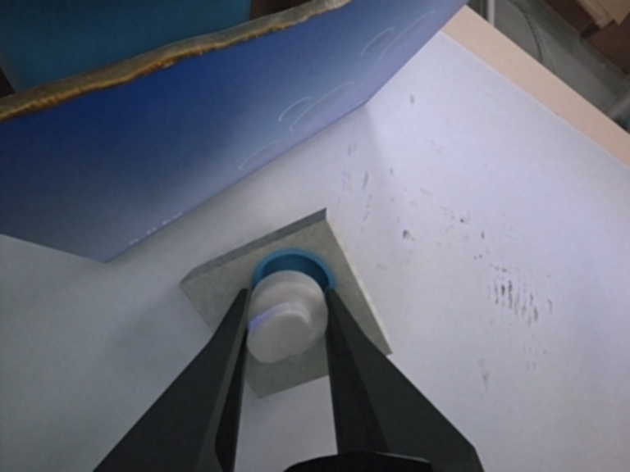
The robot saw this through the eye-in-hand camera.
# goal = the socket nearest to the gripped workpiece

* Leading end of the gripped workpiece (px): [287, 305]
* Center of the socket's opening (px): [293, 287]
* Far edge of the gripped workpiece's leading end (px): [280, 337]
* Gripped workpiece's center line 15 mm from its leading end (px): [288, 322]
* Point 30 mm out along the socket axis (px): [284, 325]
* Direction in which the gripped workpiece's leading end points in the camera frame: [-0.10, -0.24, 0.97]
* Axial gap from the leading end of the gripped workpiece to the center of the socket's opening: 0.013 m
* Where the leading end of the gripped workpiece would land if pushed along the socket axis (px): [291, 290]
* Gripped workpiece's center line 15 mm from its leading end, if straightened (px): [282, 325]
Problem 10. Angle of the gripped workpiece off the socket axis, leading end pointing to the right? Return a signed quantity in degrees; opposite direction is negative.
-7.3
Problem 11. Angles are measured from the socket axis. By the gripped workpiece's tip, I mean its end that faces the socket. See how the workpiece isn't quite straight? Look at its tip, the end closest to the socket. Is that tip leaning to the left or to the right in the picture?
Left
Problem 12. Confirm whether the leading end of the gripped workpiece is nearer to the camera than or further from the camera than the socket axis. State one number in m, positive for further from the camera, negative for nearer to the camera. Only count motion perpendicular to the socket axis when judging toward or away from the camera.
0.002
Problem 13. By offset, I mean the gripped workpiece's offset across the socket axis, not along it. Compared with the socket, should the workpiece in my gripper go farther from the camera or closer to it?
It should go closer to the camera.
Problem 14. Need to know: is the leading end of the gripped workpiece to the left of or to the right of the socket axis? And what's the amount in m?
0.001 m left
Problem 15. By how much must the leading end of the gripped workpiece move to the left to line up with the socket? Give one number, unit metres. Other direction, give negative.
-0.001
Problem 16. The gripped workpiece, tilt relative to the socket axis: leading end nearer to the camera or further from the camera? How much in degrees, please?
8.0° further
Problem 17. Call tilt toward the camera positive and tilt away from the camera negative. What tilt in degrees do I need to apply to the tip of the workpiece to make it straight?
+8.0°
